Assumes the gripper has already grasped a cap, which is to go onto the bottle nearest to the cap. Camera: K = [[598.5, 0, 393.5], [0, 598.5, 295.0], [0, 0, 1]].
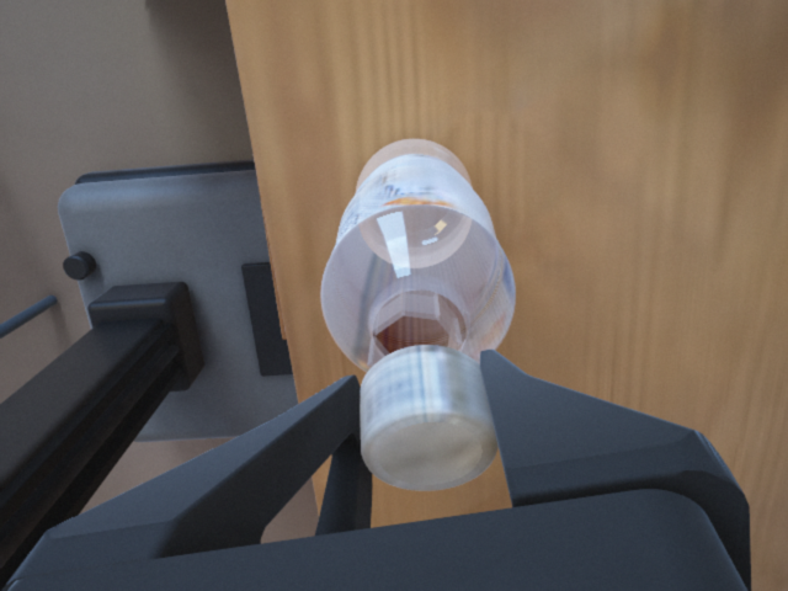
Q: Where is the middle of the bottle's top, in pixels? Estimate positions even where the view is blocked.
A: (414, 354)

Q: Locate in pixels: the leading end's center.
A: (423, 385)

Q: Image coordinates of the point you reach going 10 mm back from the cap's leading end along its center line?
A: (427, 419)

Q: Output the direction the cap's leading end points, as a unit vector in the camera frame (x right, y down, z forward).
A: [-0.03, -0.63, 0.77]

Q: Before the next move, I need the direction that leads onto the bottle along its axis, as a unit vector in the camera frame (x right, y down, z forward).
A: [0.02, -0.36, 0.93]

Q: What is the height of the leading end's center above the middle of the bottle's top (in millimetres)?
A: 10.6

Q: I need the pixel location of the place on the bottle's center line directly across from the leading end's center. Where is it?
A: (414, 375)

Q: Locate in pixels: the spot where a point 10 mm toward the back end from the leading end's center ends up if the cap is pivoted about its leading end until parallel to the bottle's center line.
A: (424, 408)

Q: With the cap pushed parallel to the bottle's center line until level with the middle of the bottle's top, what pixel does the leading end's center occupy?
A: (422, 363)

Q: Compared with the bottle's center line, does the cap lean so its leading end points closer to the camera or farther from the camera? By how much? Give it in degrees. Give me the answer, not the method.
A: 18 deg closer

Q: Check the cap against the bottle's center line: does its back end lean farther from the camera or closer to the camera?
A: Farther

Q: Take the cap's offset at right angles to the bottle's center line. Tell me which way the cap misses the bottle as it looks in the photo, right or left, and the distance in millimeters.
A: Right, 2.0 millimeters

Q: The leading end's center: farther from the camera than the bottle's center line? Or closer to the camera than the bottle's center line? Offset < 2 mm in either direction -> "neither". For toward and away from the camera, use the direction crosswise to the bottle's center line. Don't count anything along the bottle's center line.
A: Farther

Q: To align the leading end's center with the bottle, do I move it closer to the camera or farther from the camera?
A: Closer
